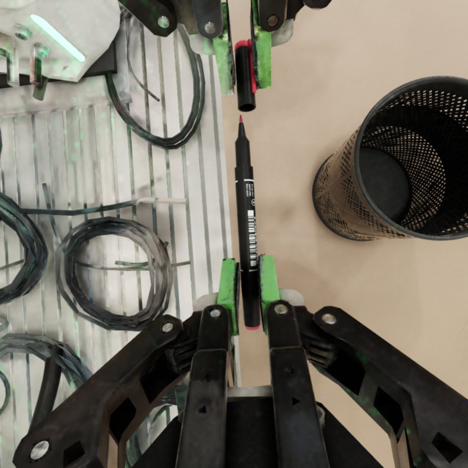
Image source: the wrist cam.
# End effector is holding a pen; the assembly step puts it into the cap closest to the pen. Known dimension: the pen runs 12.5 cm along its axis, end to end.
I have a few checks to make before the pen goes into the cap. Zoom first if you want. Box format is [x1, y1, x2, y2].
[190, 70, 290, 170]
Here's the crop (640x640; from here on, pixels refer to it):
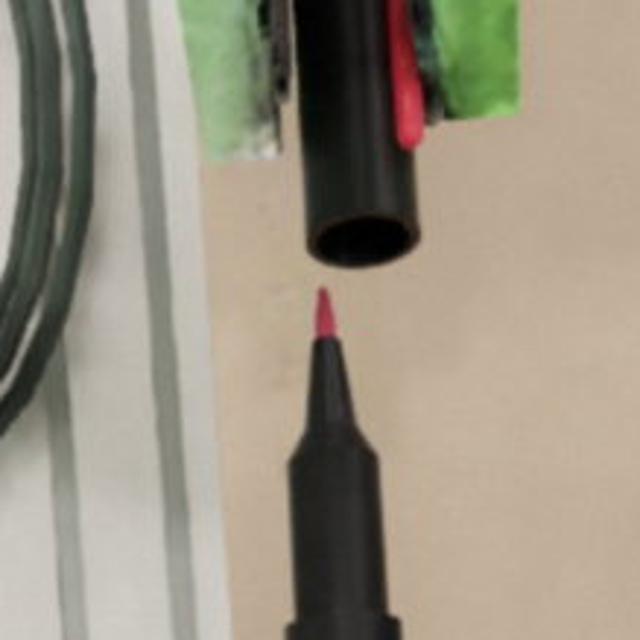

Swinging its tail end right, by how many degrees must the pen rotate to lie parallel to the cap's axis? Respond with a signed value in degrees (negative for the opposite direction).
+0.4

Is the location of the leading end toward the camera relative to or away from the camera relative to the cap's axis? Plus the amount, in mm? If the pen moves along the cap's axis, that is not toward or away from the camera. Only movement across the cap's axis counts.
toward, 3.9 mm

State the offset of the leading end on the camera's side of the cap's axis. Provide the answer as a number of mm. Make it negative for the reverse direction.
+3.9

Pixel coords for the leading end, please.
[323, 287]

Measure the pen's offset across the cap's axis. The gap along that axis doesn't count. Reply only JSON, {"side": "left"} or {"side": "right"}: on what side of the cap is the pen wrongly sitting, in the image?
{"side": "left"}

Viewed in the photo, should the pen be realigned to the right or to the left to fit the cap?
Right

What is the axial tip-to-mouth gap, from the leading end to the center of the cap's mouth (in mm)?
5.8 mm

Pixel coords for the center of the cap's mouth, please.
[363, 241]

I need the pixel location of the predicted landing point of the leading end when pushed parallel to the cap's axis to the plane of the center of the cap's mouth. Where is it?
[319, 224]

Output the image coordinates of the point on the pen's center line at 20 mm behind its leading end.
[335, 506]

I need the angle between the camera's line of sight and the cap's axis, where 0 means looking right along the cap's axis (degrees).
63.5°

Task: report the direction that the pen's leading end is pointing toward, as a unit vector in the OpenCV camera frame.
[-0.06, -1.00, 0.00]

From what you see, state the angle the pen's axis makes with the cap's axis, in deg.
1.2°
